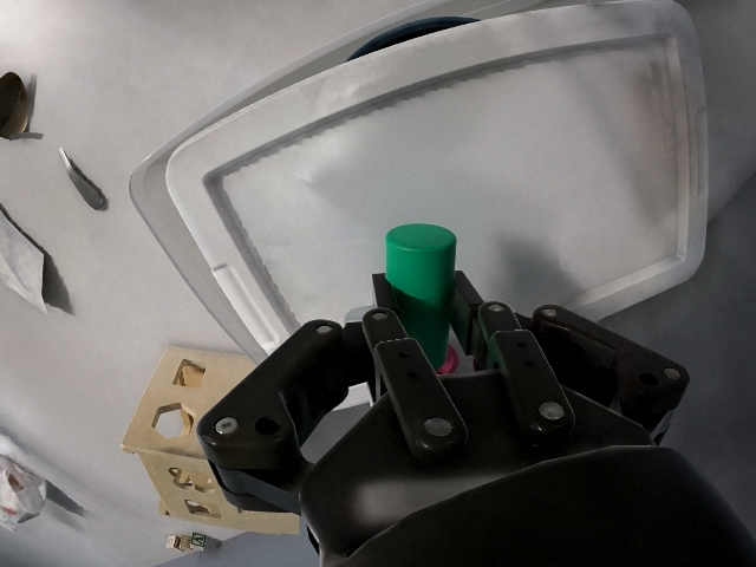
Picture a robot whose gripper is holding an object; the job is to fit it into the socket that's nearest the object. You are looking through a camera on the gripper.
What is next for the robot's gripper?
Swing the object's tail end 5° left and 3° closer to the camera, pivoting on its leading end. Move the object 2.2 mm right. Then slide it straight in.
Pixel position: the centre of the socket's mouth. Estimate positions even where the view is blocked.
(421, 360)
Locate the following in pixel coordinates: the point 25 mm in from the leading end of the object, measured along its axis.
(418, 312)
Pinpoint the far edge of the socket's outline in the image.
(420, 339)
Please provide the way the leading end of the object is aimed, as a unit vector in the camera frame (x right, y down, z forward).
[0.02, 0.88, 0.48]
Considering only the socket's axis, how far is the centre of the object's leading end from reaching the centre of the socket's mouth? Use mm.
2.8 mm
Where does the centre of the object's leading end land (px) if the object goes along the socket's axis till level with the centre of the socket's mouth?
(416, 360)
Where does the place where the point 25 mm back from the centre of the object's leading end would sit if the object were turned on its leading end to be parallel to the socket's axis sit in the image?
(414, 313)
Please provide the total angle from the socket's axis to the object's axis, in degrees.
5
